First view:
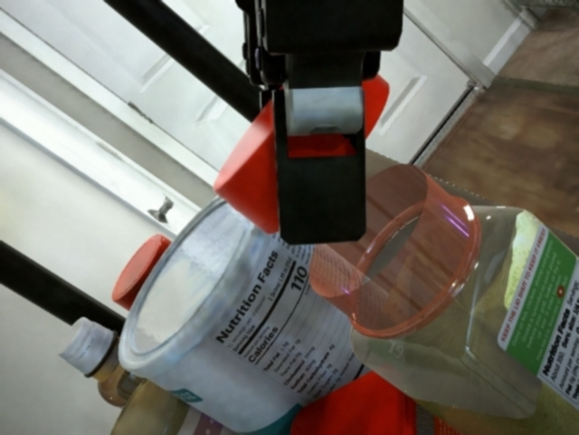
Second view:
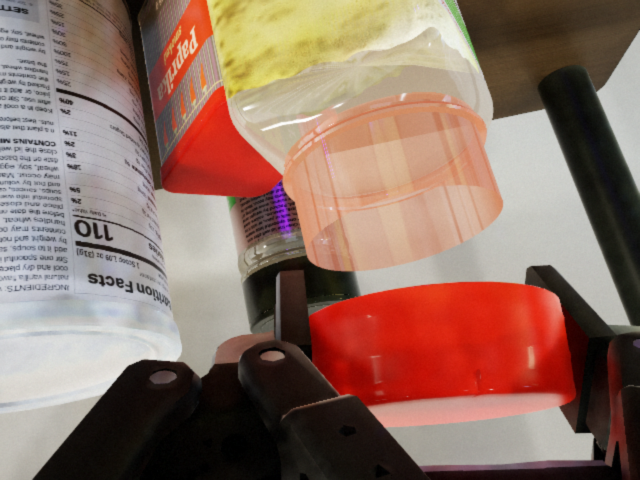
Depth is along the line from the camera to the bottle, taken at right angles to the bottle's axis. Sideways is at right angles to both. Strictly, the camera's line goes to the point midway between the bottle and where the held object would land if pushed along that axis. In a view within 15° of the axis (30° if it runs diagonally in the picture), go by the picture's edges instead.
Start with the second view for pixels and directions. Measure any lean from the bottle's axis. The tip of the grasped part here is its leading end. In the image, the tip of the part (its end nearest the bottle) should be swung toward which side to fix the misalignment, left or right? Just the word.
left
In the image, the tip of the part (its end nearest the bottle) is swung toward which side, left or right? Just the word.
right
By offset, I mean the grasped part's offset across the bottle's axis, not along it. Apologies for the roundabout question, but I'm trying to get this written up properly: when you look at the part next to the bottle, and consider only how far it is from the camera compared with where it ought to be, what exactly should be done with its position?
Move it farther from the camera
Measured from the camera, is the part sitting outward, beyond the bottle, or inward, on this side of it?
Inward
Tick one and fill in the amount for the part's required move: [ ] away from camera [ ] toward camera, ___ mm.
Away from camera, 8.6 mm
